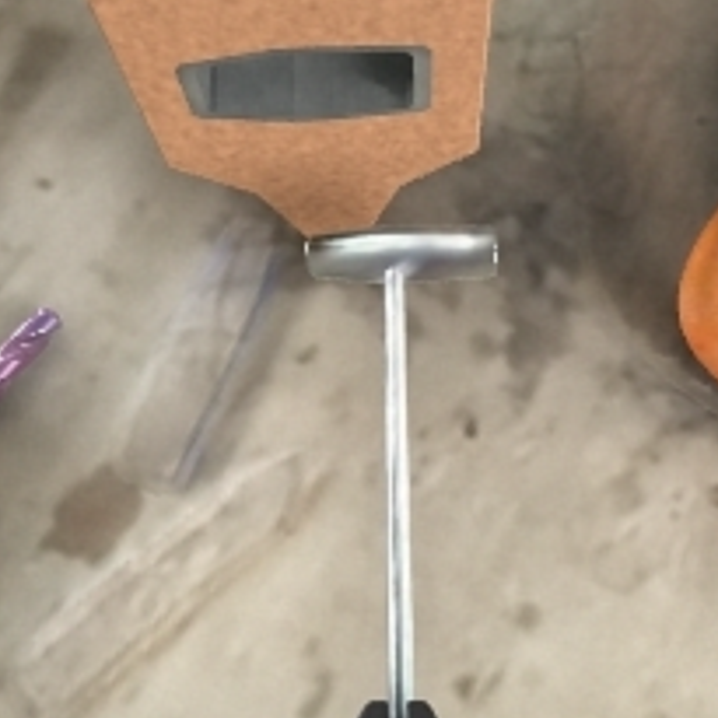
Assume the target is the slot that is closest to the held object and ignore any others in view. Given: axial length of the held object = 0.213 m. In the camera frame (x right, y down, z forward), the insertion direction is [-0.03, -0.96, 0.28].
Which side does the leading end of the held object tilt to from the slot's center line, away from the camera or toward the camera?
away
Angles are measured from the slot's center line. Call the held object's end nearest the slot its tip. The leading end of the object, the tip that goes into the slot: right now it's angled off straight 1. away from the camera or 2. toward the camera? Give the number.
1
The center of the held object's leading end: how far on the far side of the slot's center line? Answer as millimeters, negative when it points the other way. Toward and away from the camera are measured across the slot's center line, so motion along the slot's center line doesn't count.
+13
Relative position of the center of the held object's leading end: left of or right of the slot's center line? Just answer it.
right
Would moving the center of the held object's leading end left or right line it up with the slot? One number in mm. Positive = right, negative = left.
-18
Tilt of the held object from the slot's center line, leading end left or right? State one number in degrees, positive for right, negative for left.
+1
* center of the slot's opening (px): (307, 86)
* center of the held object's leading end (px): (401, 232)
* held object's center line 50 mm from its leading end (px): (408, 452)
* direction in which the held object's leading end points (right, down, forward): [-0.02, -0.92, 0.38]
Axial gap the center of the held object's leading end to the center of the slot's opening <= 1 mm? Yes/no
no
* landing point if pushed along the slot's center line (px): (398, 136)
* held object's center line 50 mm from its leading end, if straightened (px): (410, 462)
